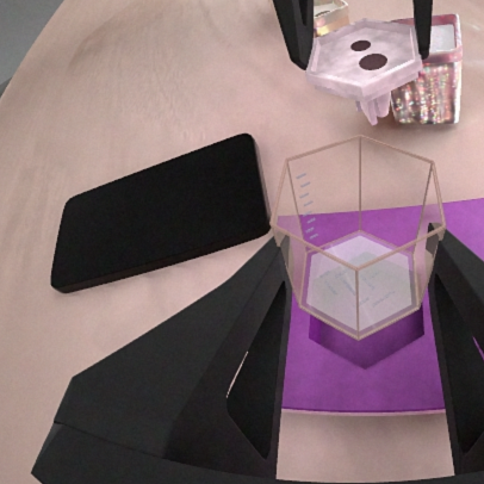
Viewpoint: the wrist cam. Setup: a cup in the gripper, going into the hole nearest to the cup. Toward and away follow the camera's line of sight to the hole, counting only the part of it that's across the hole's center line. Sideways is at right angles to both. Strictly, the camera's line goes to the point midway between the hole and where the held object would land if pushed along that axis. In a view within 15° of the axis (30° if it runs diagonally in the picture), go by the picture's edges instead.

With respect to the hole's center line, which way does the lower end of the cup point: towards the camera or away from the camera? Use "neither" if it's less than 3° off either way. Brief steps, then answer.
Lower end at [359, 281]
30 mm back along its center line: [359, 224]
If it were straight, that would be at [338, 239]
The difference has a component of 6.2 px away from the camera
At about 3.09 px/mm, that's 6.2 / 3.09 = 2.0 mm
Its back end leans asin(2.0 / 30) = 4° that way, so its lower end points towards the camera
=> towards
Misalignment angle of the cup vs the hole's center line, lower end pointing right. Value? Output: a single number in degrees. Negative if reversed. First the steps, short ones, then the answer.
Lower end at [359, 281]
30 mm back along its center line: [359, 224]
If it were straight, that would be at [338, 239]
The difference has a component of 24.9 px right
At about 3.65 px/mm, that's 24.9 / 3.65 = 6.8 mm
Its back end leans asin(6.8 / 30) = 13° that way, so its lower end points left
=> -13
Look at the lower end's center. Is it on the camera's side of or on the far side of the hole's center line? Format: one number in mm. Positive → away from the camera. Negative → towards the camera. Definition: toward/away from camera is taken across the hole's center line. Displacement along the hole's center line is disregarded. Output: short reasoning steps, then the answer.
Lower end at [359, 281], hole at [365, 307]
Gap along the axis ≈ 11.9 mm
Pushed straight in, it lands at [365, 293]
Its miss has a component of 12.1 px away from the camera
Scale that way ≈ 2.55 px/mm
Offset = 12.1 / 2.55 = 4.7 mm
=> +4.7
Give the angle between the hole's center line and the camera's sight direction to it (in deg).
21°
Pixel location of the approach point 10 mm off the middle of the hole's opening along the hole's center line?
[360, 298]
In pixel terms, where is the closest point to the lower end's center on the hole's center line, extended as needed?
[359, 296]
